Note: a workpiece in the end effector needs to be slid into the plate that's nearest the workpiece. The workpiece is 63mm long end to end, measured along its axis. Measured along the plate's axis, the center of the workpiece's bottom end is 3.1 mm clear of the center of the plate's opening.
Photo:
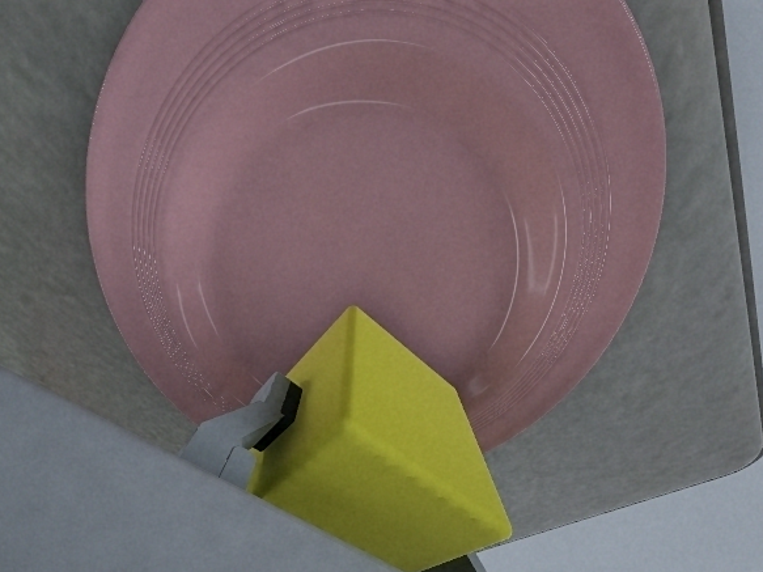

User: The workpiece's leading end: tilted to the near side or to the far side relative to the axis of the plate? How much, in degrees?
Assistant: 1° to the near side
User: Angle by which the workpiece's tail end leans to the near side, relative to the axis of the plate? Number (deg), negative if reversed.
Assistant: -1
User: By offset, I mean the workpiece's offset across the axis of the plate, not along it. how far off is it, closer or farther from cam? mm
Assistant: farther, 34.5 mm
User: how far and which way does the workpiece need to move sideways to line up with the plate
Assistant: 1.6 mm right
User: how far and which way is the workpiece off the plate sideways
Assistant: 1.6 mm left
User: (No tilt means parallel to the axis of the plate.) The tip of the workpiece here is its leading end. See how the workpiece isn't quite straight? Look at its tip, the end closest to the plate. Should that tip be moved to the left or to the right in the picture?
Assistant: Left
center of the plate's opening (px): (358, 315)
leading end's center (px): (357, 392)
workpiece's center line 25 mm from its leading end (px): (356, 433)
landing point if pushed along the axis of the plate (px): (357, 388)
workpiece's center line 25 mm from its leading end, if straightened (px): (359, 431)
